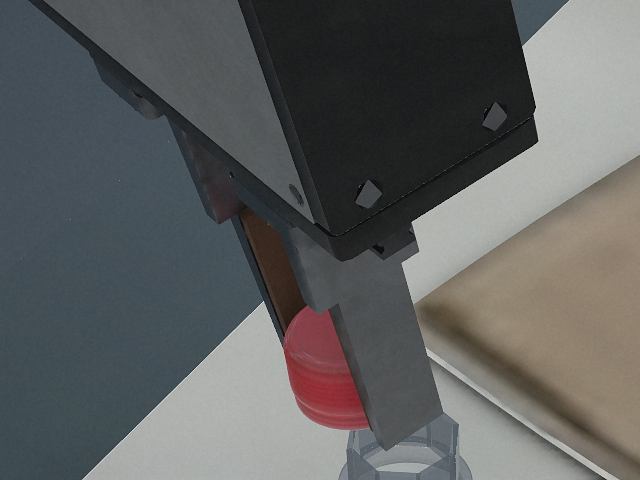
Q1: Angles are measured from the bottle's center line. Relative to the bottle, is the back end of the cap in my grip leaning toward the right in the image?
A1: No
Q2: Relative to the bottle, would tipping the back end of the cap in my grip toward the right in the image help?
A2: Yes
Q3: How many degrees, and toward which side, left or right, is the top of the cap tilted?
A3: 7 degrees, left
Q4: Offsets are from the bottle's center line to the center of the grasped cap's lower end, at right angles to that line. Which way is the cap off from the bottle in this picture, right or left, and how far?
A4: Left, 8.9 mm
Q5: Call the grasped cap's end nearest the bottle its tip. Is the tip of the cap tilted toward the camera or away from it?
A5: toward
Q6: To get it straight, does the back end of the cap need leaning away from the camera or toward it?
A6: Toward the camera
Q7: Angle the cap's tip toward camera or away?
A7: away
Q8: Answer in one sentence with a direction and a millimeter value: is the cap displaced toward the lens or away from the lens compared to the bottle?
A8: It is displaced 11.9 mm away from the lens.
